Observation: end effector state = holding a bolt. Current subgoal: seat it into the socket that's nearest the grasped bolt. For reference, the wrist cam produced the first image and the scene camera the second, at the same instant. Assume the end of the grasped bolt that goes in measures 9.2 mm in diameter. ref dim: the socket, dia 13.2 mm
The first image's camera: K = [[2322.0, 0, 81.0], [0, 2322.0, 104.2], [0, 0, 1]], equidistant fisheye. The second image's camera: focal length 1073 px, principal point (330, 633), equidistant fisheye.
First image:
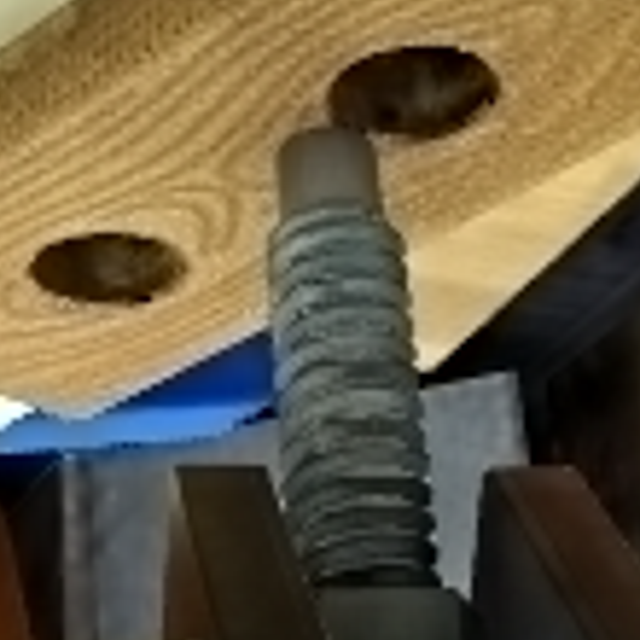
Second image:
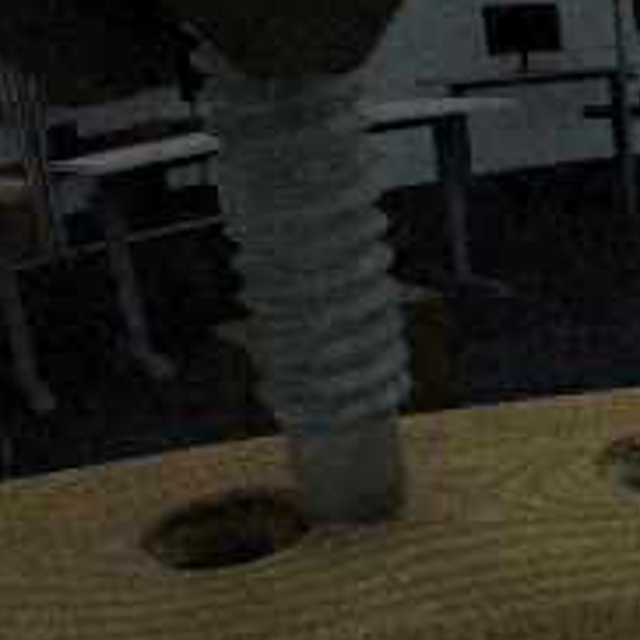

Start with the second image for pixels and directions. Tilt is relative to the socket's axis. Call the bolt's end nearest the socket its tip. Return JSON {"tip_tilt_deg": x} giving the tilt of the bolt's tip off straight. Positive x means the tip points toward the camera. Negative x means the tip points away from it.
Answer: {"tip_tilt_deg": -2}

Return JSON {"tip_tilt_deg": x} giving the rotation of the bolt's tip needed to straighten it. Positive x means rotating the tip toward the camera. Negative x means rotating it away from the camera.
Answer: {"tip_tilt_deg": 2}

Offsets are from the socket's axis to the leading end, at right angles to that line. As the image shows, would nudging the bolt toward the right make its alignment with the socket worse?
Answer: Yes

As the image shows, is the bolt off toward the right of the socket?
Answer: Yes

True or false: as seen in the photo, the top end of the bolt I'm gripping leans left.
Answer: True

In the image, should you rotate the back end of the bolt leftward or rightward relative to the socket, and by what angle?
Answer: Rightward, 2°
